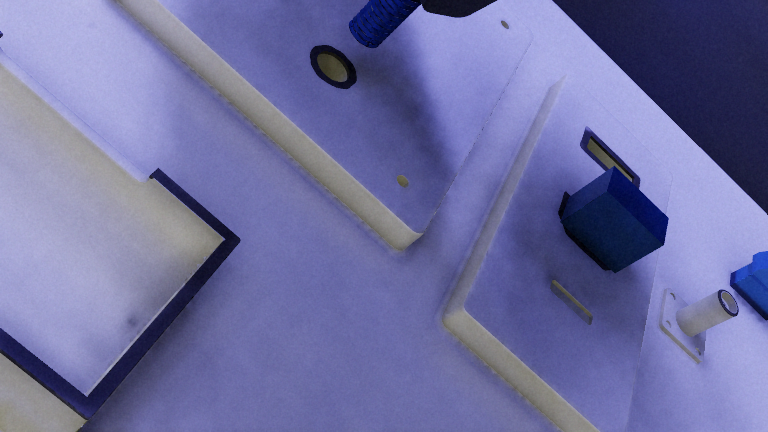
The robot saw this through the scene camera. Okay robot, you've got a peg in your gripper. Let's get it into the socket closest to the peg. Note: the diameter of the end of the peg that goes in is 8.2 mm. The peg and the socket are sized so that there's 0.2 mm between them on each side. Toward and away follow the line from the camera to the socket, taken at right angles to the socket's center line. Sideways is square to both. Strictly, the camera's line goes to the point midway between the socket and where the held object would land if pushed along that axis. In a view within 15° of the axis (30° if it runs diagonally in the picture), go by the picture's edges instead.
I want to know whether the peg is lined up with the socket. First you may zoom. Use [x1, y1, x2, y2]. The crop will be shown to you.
[290, 0, 440, 150]
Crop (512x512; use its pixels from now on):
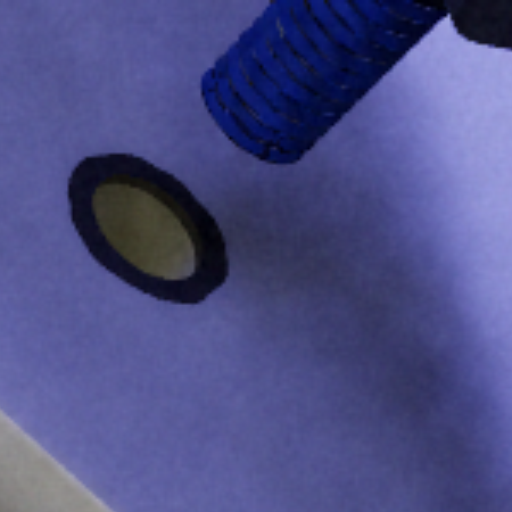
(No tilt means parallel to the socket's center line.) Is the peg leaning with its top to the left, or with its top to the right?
Top to the right
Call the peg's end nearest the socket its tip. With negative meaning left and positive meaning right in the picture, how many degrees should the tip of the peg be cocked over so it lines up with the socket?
3°
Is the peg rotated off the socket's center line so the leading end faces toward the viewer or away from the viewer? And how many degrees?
Toward, 2 degrees
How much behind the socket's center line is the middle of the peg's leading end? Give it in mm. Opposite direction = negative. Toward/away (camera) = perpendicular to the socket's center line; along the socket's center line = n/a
-2
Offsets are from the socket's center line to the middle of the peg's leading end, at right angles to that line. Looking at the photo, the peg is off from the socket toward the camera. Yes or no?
Yes
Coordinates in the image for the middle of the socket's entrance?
[148, 227]
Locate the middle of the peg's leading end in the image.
[252, 115]
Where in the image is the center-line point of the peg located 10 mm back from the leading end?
[349, 17]
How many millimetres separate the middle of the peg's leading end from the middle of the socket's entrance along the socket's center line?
13 mm
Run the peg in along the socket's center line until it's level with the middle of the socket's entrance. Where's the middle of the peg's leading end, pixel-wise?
[143, 242]
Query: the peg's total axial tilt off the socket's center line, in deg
4 degrees
